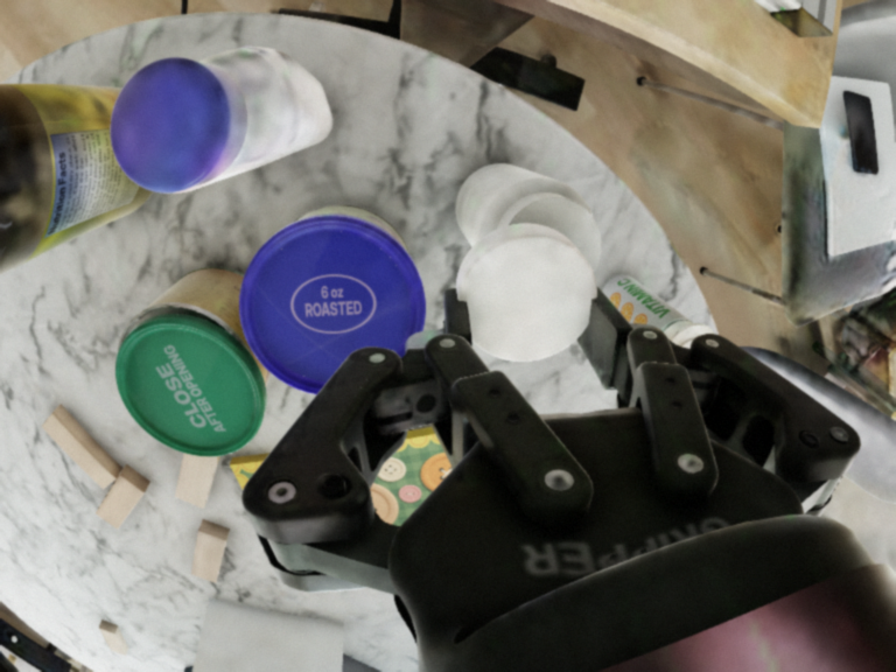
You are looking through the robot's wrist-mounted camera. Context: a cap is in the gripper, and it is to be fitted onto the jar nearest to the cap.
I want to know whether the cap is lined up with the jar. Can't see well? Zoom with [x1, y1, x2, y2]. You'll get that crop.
[370, 70, 720, 420]
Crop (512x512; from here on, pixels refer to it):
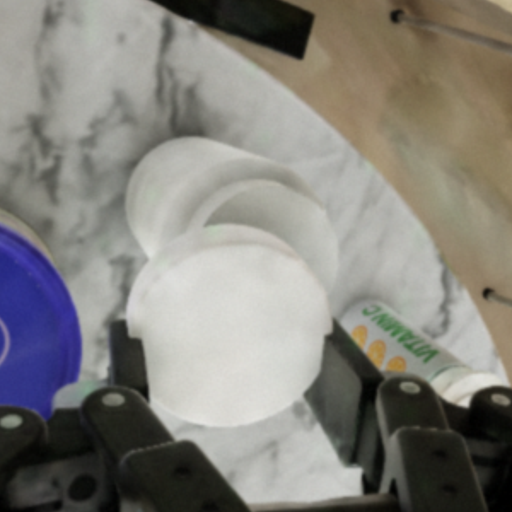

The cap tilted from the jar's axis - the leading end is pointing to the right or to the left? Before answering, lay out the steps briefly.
Leading end at (223, 316)
10 mm back along its center line: (231, 333)
If it were straight, that would be at (234, 330)
The difference has a component of 3.1 px to the left
At about 4.17 px/mm, that's 3.1 / 4.17 = 0.7 mm
Its tail end leans asin(0.7 / 10) = 4° that way, so its leading end points to the right
=> Right

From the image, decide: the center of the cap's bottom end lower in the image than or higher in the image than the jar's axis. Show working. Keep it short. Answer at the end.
Leading end at (223, 316), jar at (268, 263)
Gap along the axis ≈ 12.8 mm
Pushed straight on, it lands at (210, 300)
Its miss has a component of 36.4 px toward the bottom of the picture
Scale that way ≈ 3.69 px/mm
Offset = 36.4 / 3.69 = 9.9 mm
=> Lower

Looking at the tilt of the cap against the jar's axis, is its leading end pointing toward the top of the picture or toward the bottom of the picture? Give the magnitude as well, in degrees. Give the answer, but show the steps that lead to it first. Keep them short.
Leading end at (223, 316)
10 mm back along its center line: (231, 333)
If it were straight, that would be at (234, 330)
The difference has a component of 2.6 px toward the bottom of the picture
At about 4.08 px/mm, that's 2.6 / 4.08 = 0.6 mm
Its tail end leans asin(0.6 / 10) = 3° that way, so its leading end points toward the top of the picture
=> Up, 3°

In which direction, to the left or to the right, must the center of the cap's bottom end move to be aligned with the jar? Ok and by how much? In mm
Right, 15.0 mm

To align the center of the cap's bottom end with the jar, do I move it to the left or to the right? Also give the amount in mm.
Right, 15.0 mm
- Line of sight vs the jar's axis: 24°
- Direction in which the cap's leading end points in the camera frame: [-0.04, -0.48, 0.87]
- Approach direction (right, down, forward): [-0.11, -0.43, 0.90]
